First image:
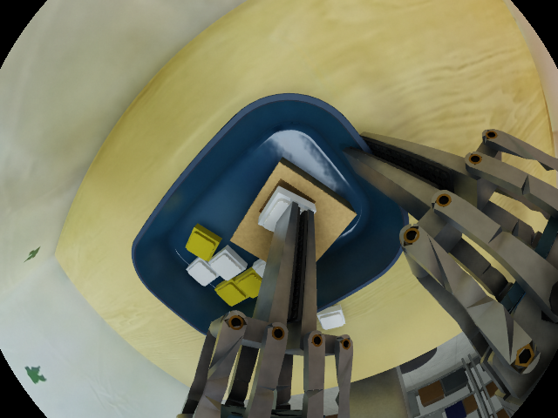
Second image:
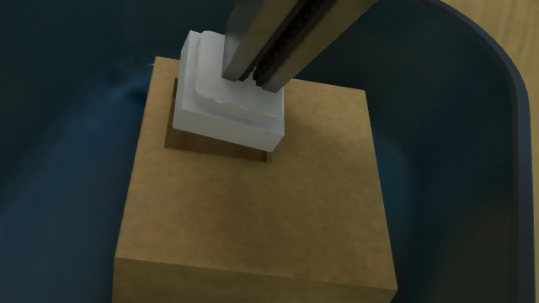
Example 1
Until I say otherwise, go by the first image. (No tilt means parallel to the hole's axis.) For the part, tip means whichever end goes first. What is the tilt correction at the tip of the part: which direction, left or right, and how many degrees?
Right, 7°

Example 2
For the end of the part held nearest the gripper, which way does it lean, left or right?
right

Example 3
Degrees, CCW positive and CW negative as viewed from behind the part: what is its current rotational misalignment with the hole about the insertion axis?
2°

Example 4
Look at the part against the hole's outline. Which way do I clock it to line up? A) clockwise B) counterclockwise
A

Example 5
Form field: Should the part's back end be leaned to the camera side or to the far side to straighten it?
The back end should be leaned 12° to the camera side.

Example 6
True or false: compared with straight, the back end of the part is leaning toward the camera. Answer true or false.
false

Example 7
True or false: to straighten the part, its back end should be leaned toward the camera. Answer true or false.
true
